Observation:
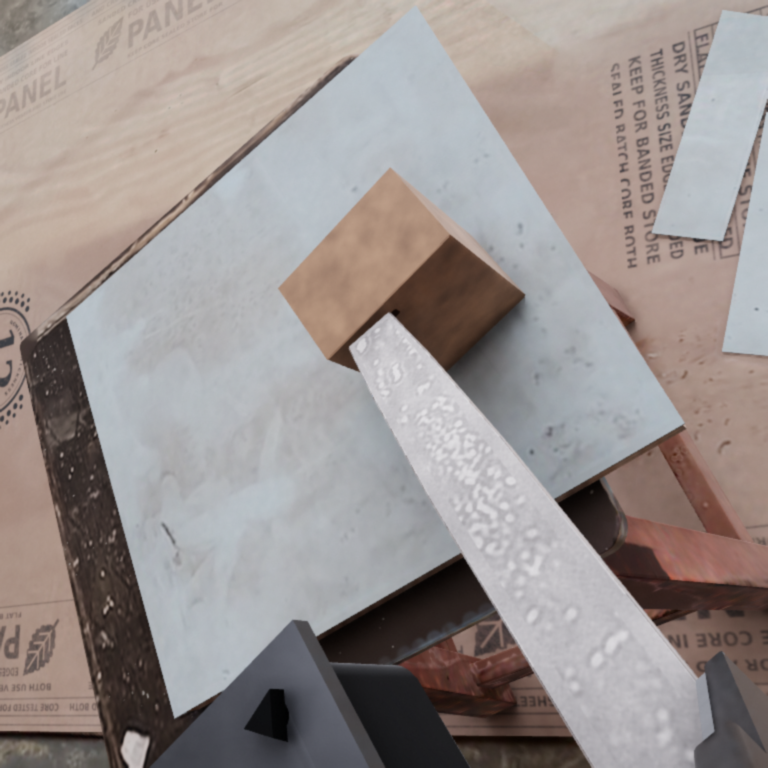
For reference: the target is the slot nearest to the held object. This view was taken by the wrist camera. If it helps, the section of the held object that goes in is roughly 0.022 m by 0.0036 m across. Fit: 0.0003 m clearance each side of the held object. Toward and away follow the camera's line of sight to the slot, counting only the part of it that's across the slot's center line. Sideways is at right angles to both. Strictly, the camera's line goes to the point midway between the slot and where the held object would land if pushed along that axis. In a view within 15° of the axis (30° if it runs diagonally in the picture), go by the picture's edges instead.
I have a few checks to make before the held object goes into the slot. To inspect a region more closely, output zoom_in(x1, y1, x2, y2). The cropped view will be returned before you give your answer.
zoom_in(280, 260, 580, 560)
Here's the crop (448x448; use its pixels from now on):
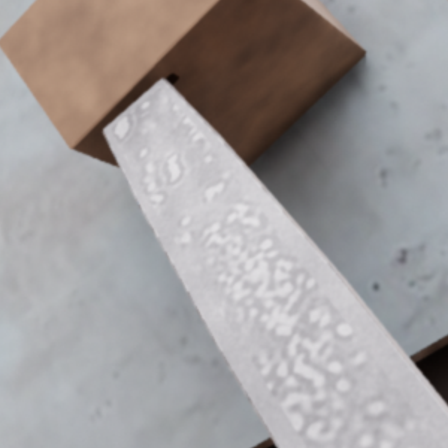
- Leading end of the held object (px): (135, 107)
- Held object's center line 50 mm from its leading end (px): (220, 226)
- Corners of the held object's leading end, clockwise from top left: (100, 131), (163, 76), (170, 84), (108, 138)
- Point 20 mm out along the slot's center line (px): (187, 165)
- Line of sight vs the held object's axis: 37 degrees
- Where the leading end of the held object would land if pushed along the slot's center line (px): (128, 98)
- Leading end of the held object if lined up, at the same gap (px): (150, 116)
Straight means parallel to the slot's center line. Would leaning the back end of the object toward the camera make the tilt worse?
Yes
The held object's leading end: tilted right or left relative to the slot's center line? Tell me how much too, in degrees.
Right, 1 degree
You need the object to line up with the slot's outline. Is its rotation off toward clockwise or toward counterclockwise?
It's off toward clockwise.
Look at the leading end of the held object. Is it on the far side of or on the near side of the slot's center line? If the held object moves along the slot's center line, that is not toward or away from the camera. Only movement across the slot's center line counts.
Near side
